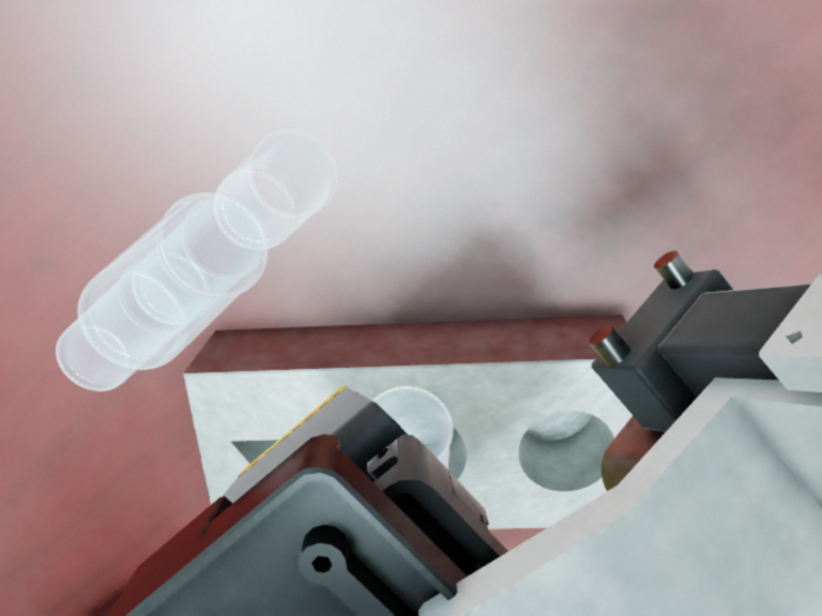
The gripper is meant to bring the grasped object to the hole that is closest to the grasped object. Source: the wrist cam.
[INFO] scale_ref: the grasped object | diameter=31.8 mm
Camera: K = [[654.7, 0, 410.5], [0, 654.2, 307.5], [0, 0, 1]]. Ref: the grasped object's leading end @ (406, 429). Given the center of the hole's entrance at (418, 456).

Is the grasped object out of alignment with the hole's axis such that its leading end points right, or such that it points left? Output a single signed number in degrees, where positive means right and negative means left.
0
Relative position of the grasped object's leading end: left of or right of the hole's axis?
Left
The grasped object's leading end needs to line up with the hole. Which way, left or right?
Right
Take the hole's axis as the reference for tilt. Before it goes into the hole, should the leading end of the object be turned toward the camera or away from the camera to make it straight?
toward
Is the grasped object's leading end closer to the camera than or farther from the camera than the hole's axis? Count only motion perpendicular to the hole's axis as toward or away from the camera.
Closer
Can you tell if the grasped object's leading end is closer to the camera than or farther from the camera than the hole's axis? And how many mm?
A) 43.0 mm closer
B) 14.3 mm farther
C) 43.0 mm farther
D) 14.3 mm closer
D
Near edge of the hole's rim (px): (421, 414)
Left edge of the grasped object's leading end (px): (360, 426)
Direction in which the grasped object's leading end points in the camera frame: [0.03, -0.24, 0.97]
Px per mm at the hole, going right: 2.8
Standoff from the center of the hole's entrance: 5.1 mm
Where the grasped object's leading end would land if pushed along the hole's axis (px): (407, 421)
